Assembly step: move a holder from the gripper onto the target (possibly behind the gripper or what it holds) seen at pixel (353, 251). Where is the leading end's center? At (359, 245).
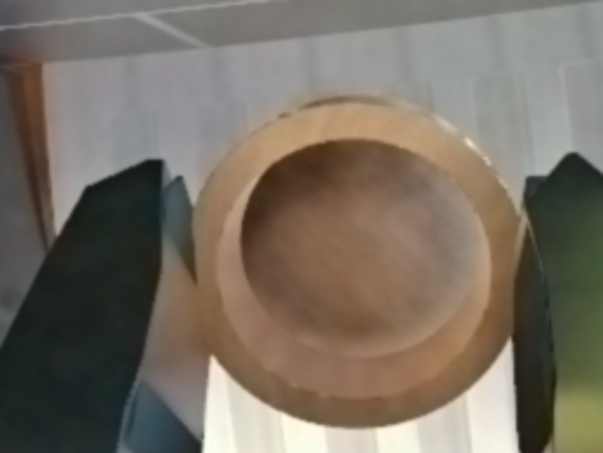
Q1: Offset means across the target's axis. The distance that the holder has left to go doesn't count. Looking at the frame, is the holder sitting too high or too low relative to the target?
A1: Too high

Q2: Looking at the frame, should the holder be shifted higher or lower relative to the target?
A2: Lower

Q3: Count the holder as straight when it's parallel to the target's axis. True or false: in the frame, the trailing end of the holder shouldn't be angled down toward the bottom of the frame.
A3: True
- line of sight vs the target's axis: 8 degrees

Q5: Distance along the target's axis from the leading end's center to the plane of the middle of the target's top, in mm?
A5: Hard to tell when looking along the axis: probably 0 to 8 mm. A look from the side would settle it.
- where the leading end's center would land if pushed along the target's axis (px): (360, 241)
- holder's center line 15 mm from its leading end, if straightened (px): (354, 260)
